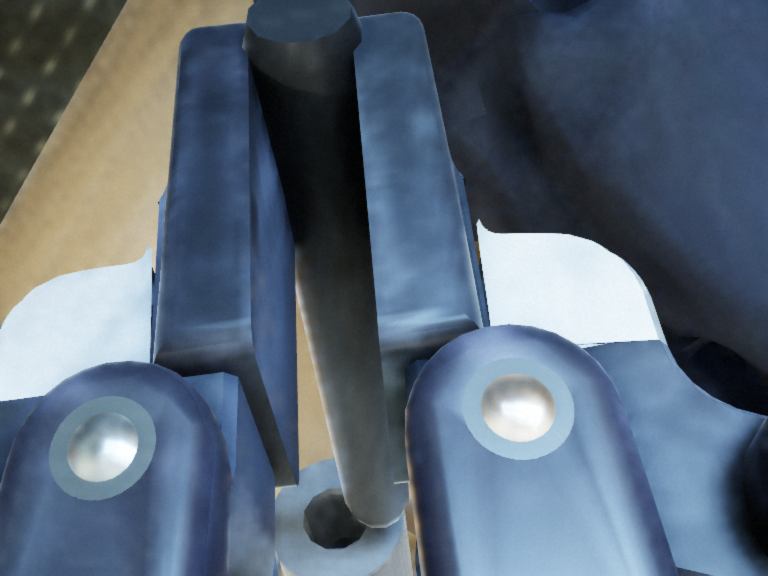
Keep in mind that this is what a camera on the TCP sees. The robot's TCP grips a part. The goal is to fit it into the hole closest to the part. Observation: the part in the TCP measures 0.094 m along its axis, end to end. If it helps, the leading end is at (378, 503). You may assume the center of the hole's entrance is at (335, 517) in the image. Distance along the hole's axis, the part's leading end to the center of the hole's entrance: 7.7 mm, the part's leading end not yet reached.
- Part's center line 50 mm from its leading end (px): (350, 327)
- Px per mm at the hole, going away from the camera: 5.1
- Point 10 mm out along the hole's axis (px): (328, 492)
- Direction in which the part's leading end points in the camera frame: [0.07, 0.64, 0.76]
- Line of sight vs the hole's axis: 26 degrees
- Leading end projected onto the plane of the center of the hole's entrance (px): (382, 523)
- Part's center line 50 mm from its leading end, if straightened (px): (344, 324)
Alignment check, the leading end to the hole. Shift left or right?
Left
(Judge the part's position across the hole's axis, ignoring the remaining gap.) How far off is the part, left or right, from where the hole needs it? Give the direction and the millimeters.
8 mm right
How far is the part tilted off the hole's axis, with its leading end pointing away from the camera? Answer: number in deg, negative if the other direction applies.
1
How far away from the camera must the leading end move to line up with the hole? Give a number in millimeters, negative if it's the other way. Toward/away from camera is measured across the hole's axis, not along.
3
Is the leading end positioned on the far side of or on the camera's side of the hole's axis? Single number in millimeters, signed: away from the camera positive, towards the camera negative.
-3
